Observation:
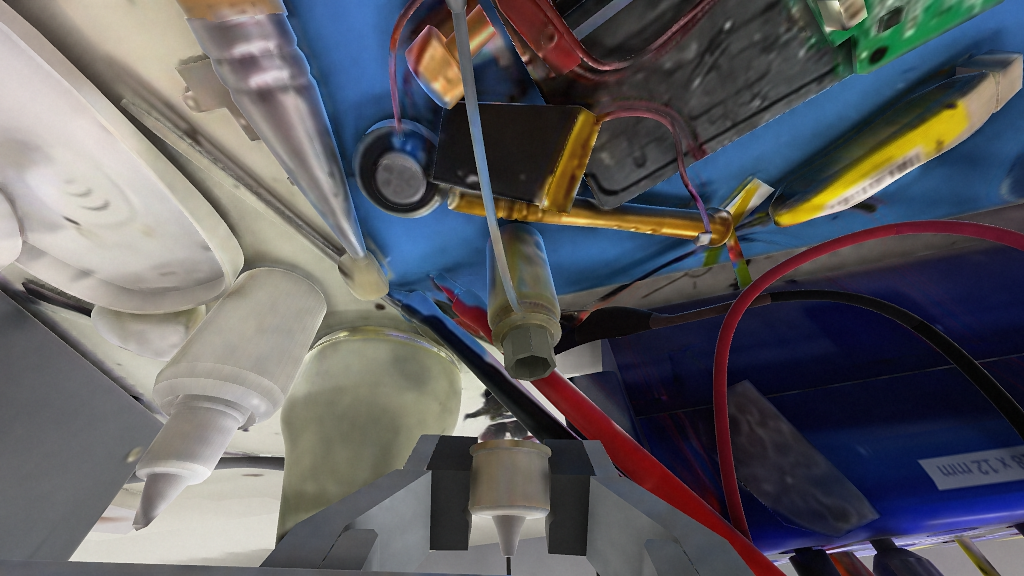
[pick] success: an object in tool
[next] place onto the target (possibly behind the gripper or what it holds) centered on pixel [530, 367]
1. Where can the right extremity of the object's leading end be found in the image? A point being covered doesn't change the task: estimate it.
(551, 451)
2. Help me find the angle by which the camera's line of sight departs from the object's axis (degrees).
76
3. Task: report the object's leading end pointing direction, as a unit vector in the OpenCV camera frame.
[0.02, -0.75, 0.66]
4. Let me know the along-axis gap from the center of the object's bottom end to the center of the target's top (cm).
1.7
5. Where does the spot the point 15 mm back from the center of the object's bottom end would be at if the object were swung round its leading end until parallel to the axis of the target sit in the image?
(515, 528)
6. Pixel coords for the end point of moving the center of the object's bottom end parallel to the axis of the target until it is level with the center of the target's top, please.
(506, 387)
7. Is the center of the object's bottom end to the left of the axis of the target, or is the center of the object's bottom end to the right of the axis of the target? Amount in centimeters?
0.7 cm left
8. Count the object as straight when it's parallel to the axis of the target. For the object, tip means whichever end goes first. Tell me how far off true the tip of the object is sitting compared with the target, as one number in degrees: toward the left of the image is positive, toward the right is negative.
-5°
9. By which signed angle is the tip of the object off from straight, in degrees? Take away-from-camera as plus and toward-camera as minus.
-6°
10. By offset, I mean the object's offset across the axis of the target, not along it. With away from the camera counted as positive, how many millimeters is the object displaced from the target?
9 mm
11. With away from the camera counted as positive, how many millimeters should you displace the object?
-9 mm
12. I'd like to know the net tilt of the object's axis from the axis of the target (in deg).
8
